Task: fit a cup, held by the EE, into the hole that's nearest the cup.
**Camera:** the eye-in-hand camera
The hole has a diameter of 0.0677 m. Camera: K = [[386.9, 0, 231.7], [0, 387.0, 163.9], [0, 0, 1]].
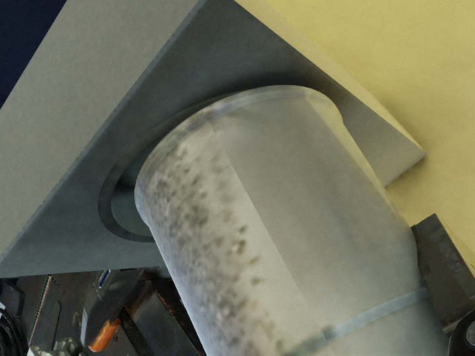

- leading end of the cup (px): (243, 171)
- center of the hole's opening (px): (217, 178)
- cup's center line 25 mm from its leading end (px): (281, 242)
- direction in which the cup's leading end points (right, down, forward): [-0.38, -0.73, 0.56]
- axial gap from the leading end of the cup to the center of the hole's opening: 5.7 mm
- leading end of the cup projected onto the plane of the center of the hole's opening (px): (235, 157)
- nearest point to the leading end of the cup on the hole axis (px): (225, 192)
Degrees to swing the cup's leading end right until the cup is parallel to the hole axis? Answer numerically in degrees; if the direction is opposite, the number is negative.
-2
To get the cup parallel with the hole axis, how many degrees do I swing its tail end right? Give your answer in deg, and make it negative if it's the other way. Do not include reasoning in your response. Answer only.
+2
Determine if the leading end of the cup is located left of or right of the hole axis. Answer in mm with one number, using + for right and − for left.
+8.1
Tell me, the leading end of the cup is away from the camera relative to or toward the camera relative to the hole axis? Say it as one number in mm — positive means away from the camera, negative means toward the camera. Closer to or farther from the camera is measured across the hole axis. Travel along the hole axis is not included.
-5.9
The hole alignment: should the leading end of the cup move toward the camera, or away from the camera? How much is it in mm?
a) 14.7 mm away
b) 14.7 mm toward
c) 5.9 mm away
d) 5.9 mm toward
c
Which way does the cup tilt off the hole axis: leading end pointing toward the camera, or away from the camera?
away
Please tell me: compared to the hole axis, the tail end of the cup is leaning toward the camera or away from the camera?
toward
